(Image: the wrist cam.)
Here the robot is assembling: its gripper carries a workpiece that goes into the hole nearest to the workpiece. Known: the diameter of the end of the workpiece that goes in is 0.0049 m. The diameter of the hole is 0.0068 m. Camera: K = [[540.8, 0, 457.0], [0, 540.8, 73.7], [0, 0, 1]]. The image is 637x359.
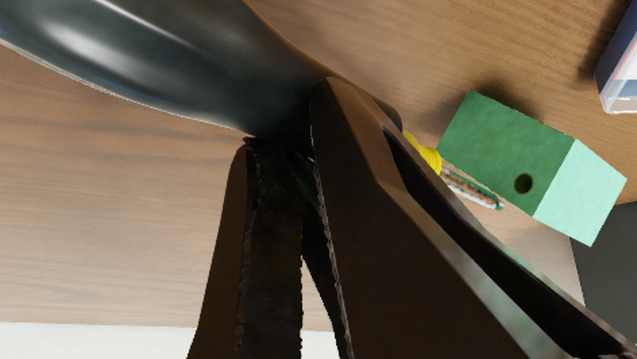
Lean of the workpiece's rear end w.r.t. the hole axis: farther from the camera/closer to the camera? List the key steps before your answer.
If it were straight, the workpiece would be seen about 35° from end-on
It's seen about 28° from end-on
Its rear end leans 35 - 28 = 7° closer to the camera, so its leading end points farther from the camera
Answer: Closer

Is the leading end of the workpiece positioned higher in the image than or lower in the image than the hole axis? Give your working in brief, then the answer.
Leading end at (502, 206), hole at (523, 183)
Gap along the axis ≈ 8.6 mm
Pushed straight in, it lands at (516, 213)
Its miss has a component of 29.3 px down in the image
Scale that way ≈ 2.96 px/mm
Offset = 29.3 / 2.96 = 9.9 mm
Answer: Lower

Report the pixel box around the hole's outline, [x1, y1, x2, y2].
[514, 174, 532, 193]

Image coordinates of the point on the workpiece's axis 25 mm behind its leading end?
(466, 188)

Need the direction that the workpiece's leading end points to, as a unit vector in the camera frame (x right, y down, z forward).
[0.49, 0.40, 0.77]

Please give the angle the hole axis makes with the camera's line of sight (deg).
34

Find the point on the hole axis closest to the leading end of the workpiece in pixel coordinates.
(510, 176)
